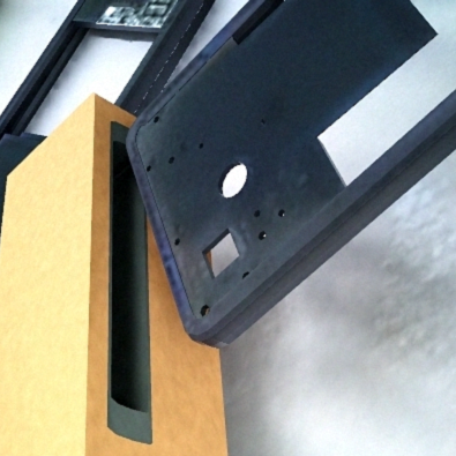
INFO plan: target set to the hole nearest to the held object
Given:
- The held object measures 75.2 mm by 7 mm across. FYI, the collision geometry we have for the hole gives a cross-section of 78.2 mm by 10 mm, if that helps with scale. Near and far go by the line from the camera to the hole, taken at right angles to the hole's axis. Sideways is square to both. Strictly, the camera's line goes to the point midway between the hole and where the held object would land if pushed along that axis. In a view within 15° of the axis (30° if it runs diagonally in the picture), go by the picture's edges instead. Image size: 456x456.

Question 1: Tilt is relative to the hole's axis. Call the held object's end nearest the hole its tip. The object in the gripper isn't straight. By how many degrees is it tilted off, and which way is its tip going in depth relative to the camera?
11.8°, tip toward the camera

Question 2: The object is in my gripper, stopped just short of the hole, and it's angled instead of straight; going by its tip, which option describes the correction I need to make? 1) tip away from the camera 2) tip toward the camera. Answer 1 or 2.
1

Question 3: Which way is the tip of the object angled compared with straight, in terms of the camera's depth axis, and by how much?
Toward the camera, 11.8°

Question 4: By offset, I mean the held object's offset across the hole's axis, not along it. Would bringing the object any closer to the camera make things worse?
No

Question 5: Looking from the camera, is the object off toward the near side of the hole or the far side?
Far side

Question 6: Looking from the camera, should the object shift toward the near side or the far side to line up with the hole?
Near side

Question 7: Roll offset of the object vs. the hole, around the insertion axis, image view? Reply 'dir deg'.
ccw 4.1

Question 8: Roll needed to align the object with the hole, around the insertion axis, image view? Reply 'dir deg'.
cw 4.1

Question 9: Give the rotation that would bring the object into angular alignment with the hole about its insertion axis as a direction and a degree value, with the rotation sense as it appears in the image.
clockwise 4.1 deg

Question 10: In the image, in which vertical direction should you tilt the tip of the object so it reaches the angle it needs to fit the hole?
Up
